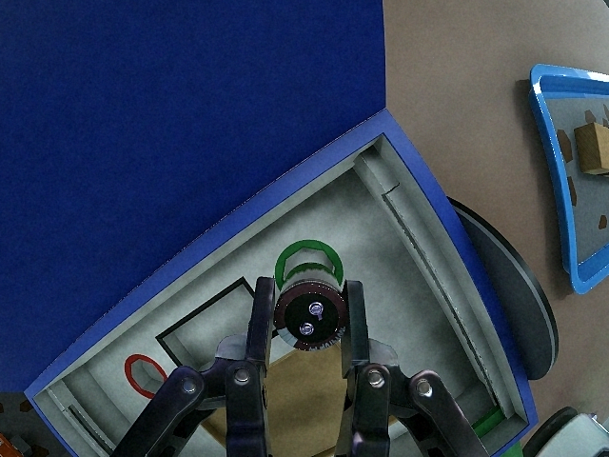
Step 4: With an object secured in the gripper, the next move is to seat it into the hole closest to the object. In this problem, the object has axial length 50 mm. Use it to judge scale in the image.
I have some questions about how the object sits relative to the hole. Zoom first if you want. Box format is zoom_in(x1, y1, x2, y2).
zoom_in(250, 240, 370, 360)
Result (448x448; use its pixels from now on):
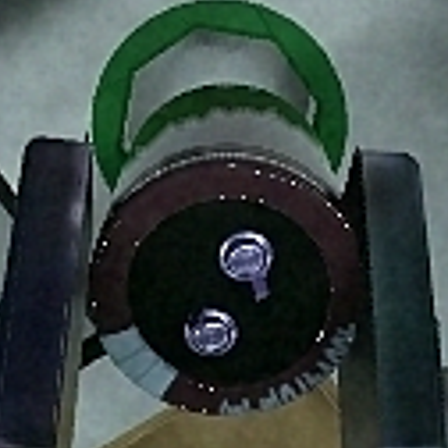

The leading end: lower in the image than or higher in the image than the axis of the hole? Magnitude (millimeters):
lower, 4.0 mm

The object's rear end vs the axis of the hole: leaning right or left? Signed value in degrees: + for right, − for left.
-1

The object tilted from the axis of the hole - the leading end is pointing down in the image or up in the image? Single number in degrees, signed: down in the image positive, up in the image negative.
-2
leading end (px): (226, 180)
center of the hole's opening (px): (219, 126)
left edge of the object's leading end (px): (125, 179)
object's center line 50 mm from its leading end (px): (228, 311)
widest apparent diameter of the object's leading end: 202 px
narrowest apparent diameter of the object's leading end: 192 px
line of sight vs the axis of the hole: 11 degrees
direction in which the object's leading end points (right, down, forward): [0.02, -0.06, 1.00]

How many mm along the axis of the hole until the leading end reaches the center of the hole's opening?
Unclear from nearly end-on: probably 12 to 31 mm. A look from the side would settle it.
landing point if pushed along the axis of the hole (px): (222, 149)
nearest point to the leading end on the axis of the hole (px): (222, 154)
